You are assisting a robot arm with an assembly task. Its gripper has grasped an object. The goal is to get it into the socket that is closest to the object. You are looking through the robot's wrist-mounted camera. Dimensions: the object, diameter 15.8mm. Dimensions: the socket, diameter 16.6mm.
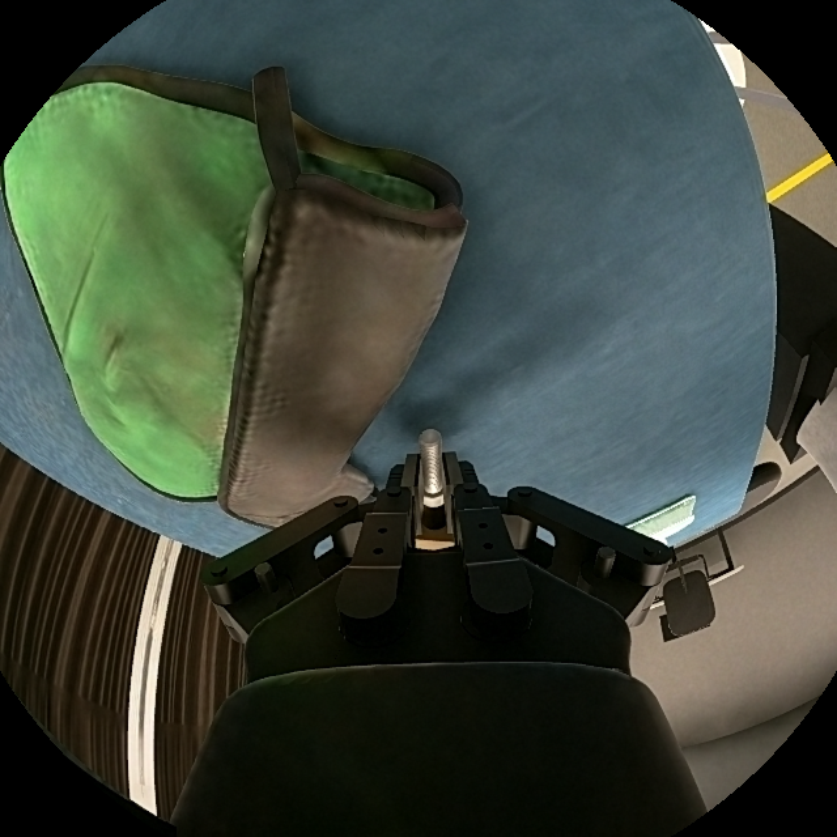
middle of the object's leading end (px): (433, 495)
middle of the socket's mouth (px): (435, 515)
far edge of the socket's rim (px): (430, 502)
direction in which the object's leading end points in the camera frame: [0.06, 0.68, 0.73]
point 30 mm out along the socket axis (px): (424, 489)
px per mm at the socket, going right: 1.9
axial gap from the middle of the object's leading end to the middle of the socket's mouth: 2 mm
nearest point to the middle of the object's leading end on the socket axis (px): (434, 513)
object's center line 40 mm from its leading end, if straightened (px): (417, 454)
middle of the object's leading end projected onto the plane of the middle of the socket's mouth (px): (434, 496)
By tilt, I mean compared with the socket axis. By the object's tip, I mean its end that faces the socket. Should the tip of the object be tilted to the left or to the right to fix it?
The tip should be tilted to the right.
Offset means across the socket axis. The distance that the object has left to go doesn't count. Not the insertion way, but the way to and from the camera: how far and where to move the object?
11 mm closer to the camera
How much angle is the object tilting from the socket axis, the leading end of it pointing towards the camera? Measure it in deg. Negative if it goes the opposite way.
0
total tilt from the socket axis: 9 deg
